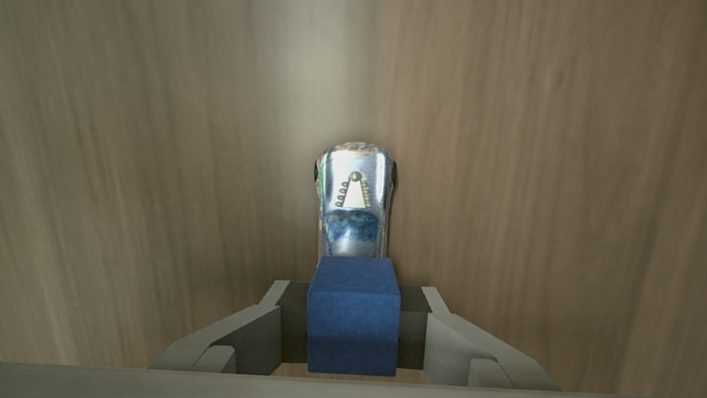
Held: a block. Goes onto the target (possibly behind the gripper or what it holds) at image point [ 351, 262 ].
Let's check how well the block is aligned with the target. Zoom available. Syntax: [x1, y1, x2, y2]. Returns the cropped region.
[280, 220, 440, 380]
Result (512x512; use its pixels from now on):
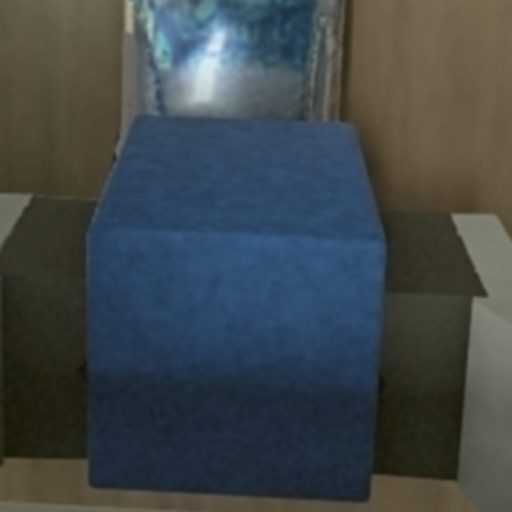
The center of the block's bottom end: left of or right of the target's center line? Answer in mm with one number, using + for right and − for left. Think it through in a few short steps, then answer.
Leading end at (239, 219), target at (227, 136)
Gap along the axis ≈ 8.5 mm
Pushed straight on, it lands at (242, 182)
Its miss has a component of 18.1 px right
Scale that way ≈ 8.01 px/mm
Offset = 18.1 / 8.01 = 2.3 mm
=> 2.3
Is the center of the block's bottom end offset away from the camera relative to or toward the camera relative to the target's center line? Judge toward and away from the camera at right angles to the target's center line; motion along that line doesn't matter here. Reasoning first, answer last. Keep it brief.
Leading end at (239, 219), target at (227, 136)
Gap along the axis ≈ 8.5 mm
Pushed straight on, it lands at (242, 182)
Its miss has a component of 44.6 px away from the camera
Scale that way ≈ 7.41 px/mm
Offset = 44.6 / 7.41 = 6.0 mm
=> Away
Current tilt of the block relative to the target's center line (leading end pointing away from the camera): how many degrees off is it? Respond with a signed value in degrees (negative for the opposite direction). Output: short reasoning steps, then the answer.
Leading end at (239, 219)
20 mm back along its center line: (234, 334)
If it were straight, that would be at (232, 340)
The difference has a component of 6.2 px toward the camera
At about 9.69 px/mm, that's 6.2 / 9.69 = 0.6 mm
Its tail end leans asin(0.6 / 20) = 2° that way, so its leading end points away from the camera
=> 2
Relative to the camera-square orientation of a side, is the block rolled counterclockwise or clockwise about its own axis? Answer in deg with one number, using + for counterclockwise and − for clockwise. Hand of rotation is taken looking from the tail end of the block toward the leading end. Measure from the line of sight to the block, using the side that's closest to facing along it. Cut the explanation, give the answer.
1
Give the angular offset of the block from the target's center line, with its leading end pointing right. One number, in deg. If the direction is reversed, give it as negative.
0
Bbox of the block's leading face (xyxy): [131, 112, 354, 322]
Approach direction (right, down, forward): [0.04, -0.20, 0.98]
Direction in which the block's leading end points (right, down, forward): [0.03, -0.17, 0.98]
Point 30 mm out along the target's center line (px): (211, 289)
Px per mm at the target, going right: 8.1
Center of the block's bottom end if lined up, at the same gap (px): (224, 169)
